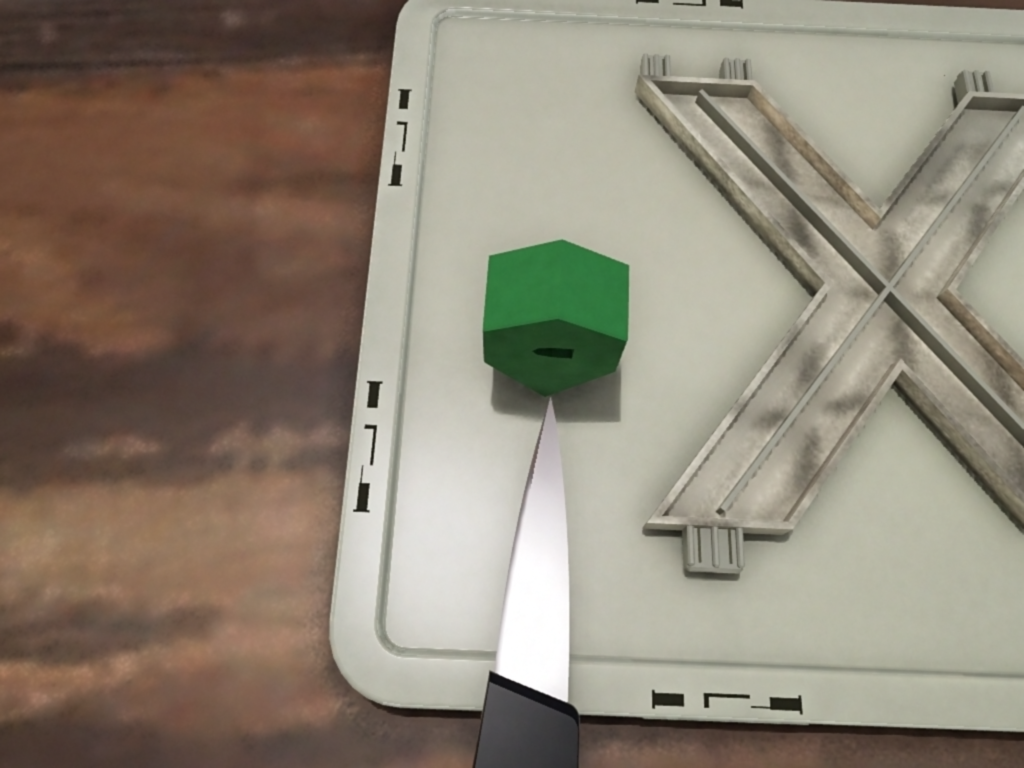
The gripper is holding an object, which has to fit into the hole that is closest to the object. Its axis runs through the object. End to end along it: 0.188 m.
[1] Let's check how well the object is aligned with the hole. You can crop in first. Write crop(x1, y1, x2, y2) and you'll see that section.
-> crop(450, 320, 650, 520)
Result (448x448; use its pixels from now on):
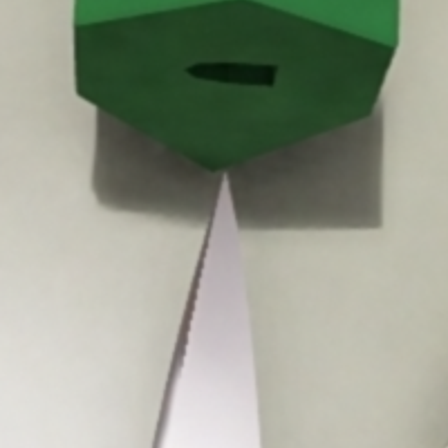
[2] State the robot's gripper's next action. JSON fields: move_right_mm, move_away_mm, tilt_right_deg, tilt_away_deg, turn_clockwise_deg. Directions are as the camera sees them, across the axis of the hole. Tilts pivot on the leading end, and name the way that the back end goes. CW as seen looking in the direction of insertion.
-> {"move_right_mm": -0.2, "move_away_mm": -1.0, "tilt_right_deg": 1, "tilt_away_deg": 4, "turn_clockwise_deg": 0}
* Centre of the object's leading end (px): (226, 173)
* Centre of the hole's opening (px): (229, 73)
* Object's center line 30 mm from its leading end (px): (205, 433)
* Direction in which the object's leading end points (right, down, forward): [0.09, -0.90, 0.42]
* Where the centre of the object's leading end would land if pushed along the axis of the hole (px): (231, 76)
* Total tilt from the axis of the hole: 4°
